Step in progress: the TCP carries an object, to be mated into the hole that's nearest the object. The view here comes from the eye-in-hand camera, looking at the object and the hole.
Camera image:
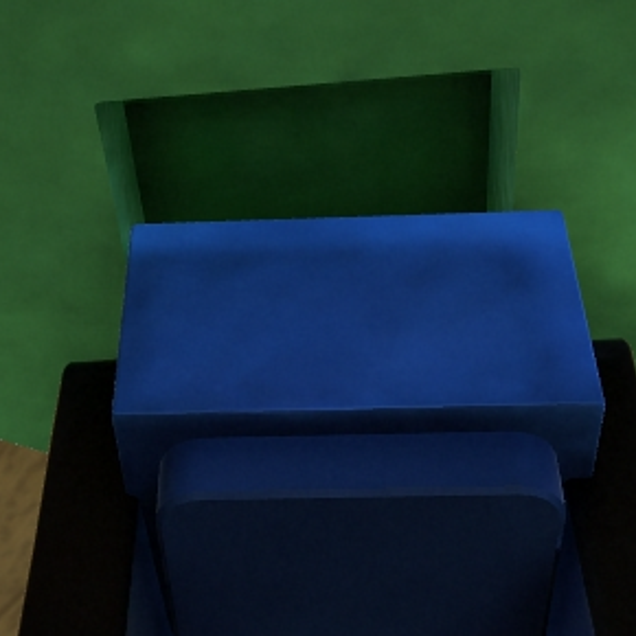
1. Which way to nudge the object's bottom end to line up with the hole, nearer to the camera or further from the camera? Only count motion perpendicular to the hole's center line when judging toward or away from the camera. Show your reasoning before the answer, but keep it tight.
Leading end at (345, 361), hole at (316, 243)
Gap along the axis ≈ 10.7 mm
Pushed straight in, it lands at (338, 273)
Its miss has a component of 32.1 px further from the camera
Scale that way ≈ 8.55 px/mm
Offset = 32.1 / 8.55 = 3.8 mm
Final answer: Nearer
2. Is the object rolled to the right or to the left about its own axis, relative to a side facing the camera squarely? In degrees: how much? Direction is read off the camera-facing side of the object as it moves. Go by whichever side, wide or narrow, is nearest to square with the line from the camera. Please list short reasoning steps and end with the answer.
Across its leading end, its midline runs from (152, 366) to (544, 356)
Square to the camera, that would run from (152, 369) to (544, 353)
So it's rolled about 1° to the right
Final answer: Right, 1°
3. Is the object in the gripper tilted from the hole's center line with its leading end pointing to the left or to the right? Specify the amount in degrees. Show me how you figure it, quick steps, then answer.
Leading end at (345, 361)
20 mm back along its center line: (355, 563)
If it were straight, that would be at (362, 560)
The difference has a component of 7.6 px to the left
At about 13.88 px/mm, that's 7.6 / 13.88 = 0.5 mm
Its rear end leans asin(0.5 / 20) = 1° that way, so its leading end points to the right
Final answer: Right, 1°
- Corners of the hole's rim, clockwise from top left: (93, 102), (521, 66), (504, 362), (150, 386)
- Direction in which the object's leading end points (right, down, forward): [0.04, -0.71, 0.70]
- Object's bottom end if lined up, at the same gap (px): (322, 330)
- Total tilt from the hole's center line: 2°
